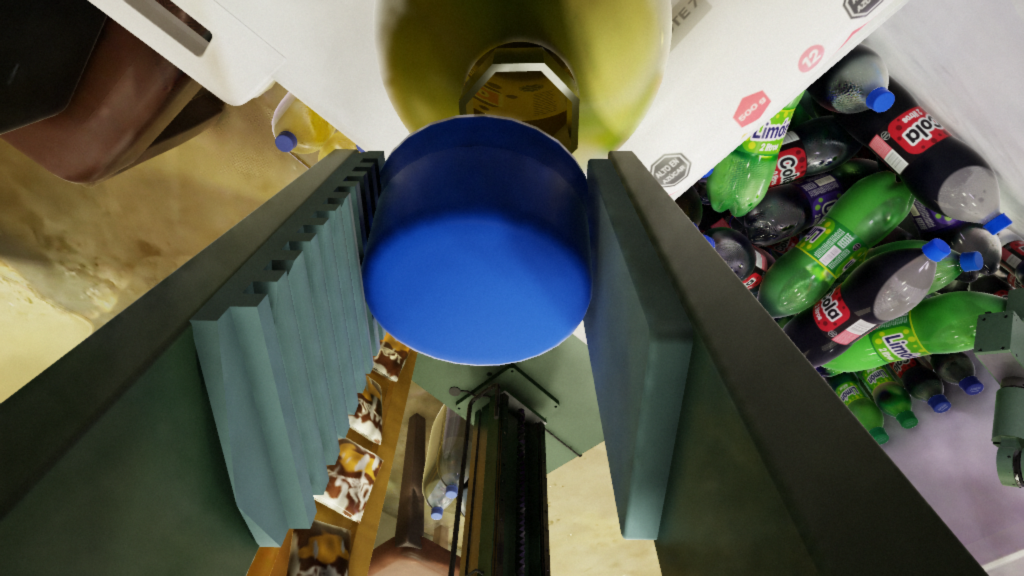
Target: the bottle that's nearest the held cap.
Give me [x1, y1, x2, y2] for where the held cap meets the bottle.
[230, 0, 660, 430]
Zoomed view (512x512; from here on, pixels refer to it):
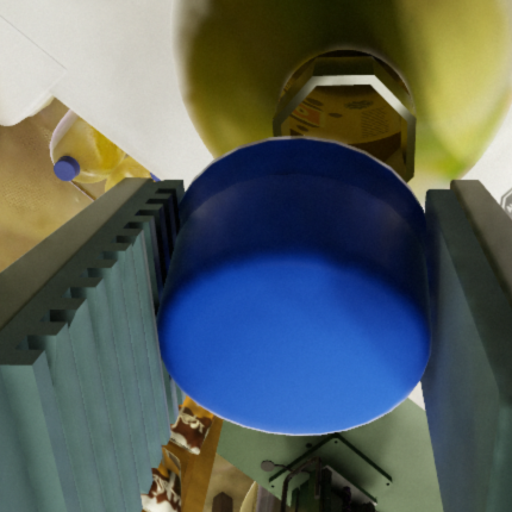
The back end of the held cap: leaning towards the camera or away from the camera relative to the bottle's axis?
Away
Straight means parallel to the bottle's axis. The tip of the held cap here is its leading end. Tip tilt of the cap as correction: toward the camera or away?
As correction, the tip should be tilted 13.2° away from the camera.
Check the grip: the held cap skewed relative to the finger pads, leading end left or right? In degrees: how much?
0.0°
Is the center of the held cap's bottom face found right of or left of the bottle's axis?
Left
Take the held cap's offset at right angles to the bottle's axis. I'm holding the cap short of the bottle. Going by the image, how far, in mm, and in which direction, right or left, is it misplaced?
5 mm, left
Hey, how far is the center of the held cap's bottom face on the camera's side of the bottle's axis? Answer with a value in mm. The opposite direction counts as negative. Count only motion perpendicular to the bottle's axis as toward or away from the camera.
-2
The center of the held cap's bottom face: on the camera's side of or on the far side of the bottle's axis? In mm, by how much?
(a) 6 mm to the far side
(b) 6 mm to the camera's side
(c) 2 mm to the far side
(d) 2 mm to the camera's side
c
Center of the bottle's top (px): (343, 149)
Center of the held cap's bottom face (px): (302, 250)
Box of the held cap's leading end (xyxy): [174, 136, 429, 337]
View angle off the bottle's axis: 17.5°
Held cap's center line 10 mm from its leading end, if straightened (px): (296, 289)
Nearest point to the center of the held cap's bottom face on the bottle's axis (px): (340, 240)
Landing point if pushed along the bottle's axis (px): (315, 157)
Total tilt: 13.2°
